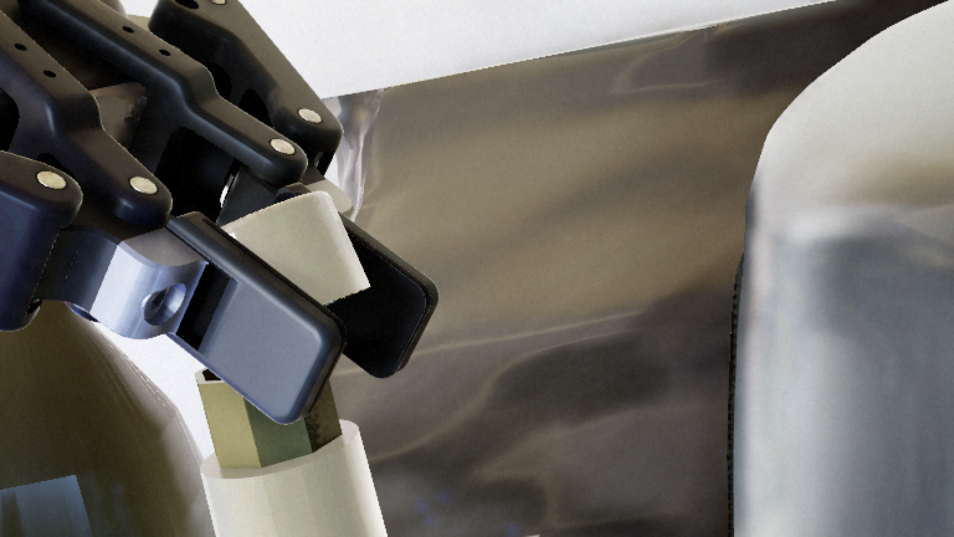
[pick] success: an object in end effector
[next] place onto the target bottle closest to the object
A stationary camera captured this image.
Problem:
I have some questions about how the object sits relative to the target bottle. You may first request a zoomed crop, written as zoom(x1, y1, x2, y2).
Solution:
zoom(150, 147, 540, 537)
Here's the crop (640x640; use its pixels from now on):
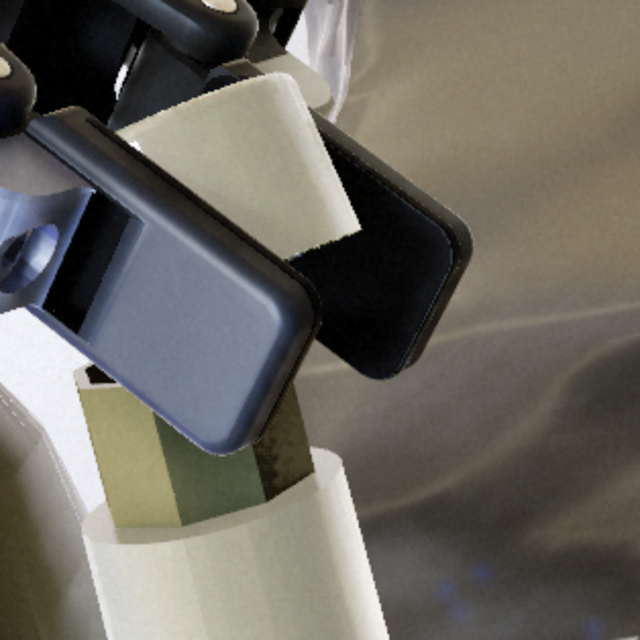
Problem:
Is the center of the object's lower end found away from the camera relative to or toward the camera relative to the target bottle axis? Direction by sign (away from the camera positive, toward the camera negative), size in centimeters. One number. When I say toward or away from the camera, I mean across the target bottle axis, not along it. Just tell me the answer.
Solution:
-0.39
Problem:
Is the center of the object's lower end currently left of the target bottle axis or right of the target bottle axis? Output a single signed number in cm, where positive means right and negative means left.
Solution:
0.86
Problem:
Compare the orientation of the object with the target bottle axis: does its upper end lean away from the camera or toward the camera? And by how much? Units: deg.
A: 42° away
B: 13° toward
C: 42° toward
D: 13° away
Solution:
D
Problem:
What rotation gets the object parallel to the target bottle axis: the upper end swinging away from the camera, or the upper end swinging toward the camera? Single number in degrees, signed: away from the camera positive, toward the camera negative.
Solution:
-13
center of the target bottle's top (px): x=175, y=352
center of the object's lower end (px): x=235, y=281
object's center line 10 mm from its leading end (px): x=201, y=200
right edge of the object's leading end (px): x=361, y=229
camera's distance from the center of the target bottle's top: 34.4 cm
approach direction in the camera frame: [0.22, 0.95, 0.20]
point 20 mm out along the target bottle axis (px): x=132, y=185
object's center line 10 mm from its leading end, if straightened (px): x=214, y=197
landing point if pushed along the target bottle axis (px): x=250, y=341
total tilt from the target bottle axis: 15°
